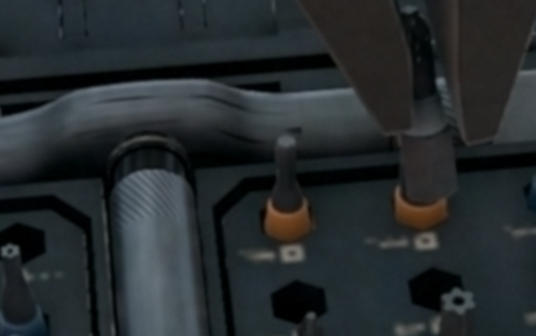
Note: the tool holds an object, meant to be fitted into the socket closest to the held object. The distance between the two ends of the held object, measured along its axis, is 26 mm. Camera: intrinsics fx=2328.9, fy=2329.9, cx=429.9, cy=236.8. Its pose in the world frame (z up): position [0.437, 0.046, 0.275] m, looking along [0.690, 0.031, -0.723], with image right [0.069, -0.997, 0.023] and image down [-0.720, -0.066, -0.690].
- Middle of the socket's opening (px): [437, 289]
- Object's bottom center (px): [431, 190]
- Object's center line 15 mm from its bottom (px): [418, 86]
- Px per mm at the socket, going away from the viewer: 5.7
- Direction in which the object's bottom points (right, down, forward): [0.11, 0.84, 0.53]
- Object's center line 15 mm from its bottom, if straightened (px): [434, 103]
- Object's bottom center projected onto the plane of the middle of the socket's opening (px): [429, 272]

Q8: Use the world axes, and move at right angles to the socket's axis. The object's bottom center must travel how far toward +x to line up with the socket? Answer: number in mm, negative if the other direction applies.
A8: -3.0

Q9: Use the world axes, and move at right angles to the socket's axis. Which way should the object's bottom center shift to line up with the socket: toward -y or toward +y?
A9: -y

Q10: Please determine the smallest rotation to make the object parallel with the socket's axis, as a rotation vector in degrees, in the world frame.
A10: [9, -13, 0]

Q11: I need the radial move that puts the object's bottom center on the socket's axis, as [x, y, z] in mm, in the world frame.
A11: [-3.0, -1.2, 0.0]

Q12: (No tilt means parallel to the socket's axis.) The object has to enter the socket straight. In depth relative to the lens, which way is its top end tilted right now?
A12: Away from the lens

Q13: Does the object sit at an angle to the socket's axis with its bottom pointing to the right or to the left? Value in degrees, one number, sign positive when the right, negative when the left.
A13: 8

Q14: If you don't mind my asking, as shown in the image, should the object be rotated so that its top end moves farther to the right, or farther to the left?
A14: Its top end should move 8° farther to the right.

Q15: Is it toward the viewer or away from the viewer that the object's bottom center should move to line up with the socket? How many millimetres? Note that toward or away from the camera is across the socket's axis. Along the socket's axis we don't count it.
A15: 3.0 mm toward

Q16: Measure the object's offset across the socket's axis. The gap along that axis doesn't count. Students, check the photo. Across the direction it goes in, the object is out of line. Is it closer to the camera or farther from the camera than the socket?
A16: Farther
